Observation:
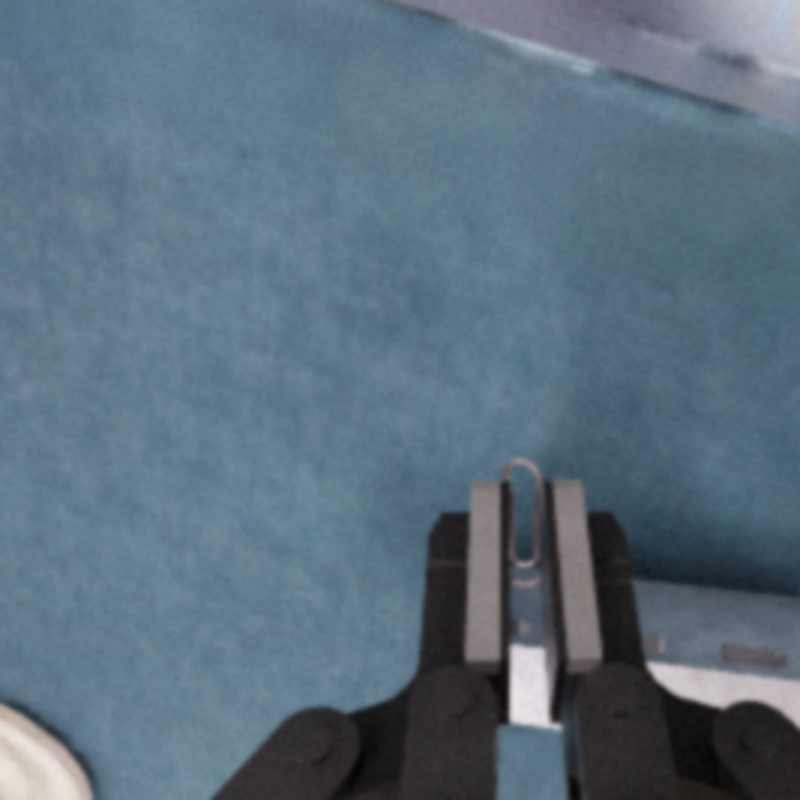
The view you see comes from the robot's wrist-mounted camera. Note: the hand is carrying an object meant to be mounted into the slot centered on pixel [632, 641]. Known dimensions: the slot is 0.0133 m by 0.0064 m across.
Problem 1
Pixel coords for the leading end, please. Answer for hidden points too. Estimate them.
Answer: [523, 585]

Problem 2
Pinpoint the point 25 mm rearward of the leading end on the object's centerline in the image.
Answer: [524, 475]

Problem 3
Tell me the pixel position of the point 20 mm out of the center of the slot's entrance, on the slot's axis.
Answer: [641, 560]

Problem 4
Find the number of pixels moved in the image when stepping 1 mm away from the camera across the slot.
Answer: 2.9

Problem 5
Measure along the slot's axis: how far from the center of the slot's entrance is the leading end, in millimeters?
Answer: 14.4 mm

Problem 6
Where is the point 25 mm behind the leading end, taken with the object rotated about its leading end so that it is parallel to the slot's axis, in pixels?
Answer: [524, 470]

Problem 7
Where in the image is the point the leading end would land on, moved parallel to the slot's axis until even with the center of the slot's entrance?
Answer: [522, 643]

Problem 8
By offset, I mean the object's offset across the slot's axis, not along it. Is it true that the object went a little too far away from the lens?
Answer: No

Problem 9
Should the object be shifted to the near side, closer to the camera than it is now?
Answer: No

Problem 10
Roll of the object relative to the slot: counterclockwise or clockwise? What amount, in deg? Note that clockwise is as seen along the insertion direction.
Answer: Hard to tell from this view: probably between 20.0 deg clockwise and 11.0 deg counterclockwise. I'd look again from closer, or from another side.

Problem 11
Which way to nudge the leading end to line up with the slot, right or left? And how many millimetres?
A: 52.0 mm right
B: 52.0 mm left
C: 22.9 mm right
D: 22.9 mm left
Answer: C

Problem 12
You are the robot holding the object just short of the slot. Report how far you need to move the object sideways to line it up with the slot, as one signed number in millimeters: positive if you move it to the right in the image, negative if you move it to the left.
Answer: +22.9 mm

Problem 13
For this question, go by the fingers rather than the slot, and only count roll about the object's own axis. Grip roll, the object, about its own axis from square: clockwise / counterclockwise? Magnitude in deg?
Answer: Hard to tell from this view: somewhere between 32.0 deg clockwise and 2.0 deg clockwise. I'd look again from closer, or from another side.

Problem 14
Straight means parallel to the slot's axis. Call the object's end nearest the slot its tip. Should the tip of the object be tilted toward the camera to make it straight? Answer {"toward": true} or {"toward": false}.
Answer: {"toward": true}

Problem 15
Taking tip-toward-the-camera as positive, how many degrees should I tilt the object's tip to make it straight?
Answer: 3.8 degrees

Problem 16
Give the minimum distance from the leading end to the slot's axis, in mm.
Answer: 23.1 mm
